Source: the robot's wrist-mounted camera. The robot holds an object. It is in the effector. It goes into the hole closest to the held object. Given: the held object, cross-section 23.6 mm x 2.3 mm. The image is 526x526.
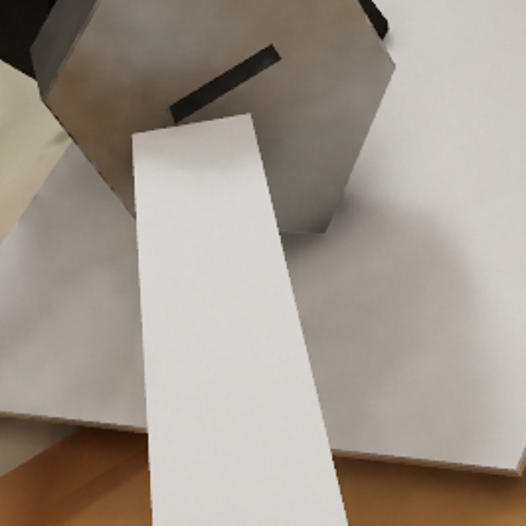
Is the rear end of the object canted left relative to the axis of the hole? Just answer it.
Yes
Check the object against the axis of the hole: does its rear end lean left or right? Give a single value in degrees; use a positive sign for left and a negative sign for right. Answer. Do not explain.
+4
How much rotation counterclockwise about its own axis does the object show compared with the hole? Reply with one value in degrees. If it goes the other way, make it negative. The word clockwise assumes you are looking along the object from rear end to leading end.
-22
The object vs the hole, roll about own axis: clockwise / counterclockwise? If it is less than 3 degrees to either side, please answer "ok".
Clockwise
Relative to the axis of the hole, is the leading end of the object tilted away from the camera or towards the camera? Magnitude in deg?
11 degrees away
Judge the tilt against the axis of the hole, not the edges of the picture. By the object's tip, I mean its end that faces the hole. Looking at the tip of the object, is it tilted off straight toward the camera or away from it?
Away
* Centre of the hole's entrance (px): [223, 84]
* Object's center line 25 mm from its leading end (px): [199, 181]
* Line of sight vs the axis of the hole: 32 degrees
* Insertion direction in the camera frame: [-0.21, -0.56, 0.80]
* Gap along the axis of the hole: 0.013 m
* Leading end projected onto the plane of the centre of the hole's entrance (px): [180, 96]
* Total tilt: 12 degrees
